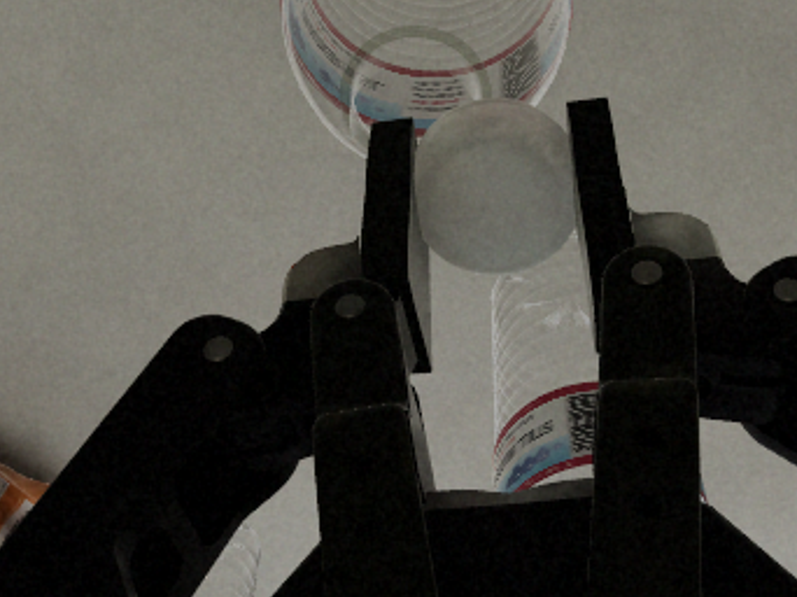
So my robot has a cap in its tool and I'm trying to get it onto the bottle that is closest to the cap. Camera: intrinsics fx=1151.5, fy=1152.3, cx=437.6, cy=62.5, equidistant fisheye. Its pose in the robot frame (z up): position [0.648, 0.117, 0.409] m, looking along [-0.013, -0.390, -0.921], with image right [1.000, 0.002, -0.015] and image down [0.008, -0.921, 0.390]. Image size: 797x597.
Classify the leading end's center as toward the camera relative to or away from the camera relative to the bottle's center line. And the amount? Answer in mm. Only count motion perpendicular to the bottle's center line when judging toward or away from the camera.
Away, 5.9 mm
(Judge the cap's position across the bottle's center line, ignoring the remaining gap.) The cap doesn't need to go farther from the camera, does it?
No, it doesn't.
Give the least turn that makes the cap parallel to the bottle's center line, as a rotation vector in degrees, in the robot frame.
[6, 1, 0]
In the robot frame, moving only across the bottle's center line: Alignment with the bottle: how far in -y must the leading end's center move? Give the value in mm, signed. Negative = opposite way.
-5.9
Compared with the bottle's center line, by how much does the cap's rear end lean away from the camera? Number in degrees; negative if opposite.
-6
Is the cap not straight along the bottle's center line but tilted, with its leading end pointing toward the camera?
No
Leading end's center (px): x=495, y=176
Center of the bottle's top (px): x=413, y=122
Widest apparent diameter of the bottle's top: 129 px
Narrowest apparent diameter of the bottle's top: 115 px
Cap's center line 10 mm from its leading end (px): x=496, y=200
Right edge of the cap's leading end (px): x=579, y=176
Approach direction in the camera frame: [0.01, -0.39, 0.92]
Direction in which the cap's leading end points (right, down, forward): [0.03, -0.29, 0.96]
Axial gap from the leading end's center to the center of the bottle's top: 8.2 mm
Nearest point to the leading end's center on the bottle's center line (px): x=412, y=144
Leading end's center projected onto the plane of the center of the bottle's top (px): x=493, y=153
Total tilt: 6 deg
